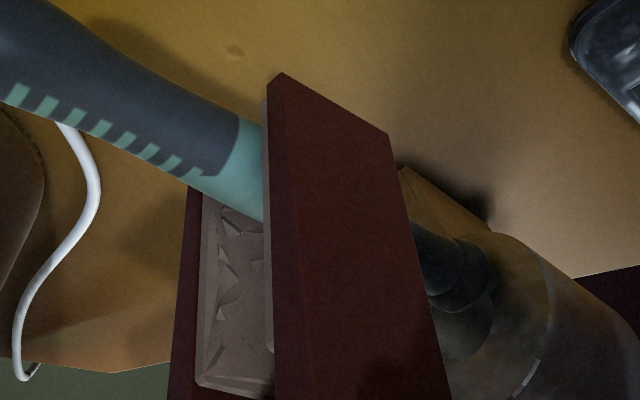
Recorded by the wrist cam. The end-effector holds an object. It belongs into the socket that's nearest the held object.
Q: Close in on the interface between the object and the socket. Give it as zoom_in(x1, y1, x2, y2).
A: zoom_in(330, 100, 630, 400)
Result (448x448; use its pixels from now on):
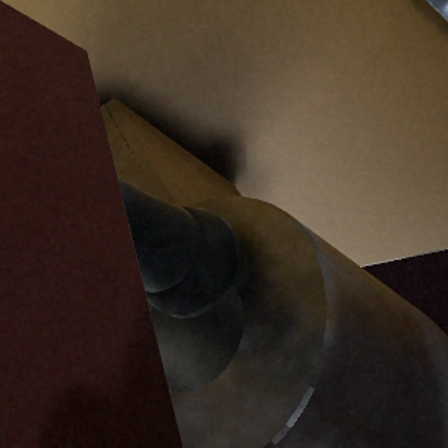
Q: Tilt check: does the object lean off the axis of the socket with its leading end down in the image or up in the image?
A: Up
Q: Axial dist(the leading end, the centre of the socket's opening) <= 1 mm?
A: Yes
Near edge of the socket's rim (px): [233, 358]
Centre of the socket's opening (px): [190, 330]
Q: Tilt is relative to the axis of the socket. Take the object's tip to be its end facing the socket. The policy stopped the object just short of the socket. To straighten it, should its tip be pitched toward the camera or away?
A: Its tip should be pitched toward the camera.
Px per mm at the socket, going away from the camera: 5.8
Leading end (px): [200, 269]
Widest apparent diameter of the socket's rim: 125 px
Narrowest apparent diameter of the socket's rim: 95 px
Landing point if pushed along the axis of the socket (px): [201, 269]
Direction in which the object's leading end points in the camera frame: [0.74, 0.39, 0.55]
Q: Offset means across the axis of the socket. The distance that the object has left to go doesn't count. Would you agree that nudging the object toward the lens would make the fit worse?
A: No
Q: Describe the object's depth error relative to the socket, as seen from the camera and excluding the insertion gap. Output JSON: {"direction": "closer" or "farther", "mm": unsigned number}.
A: {"direction": "farther", "mm": 3.9}
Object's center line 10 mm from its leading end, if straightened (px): [153, 238]
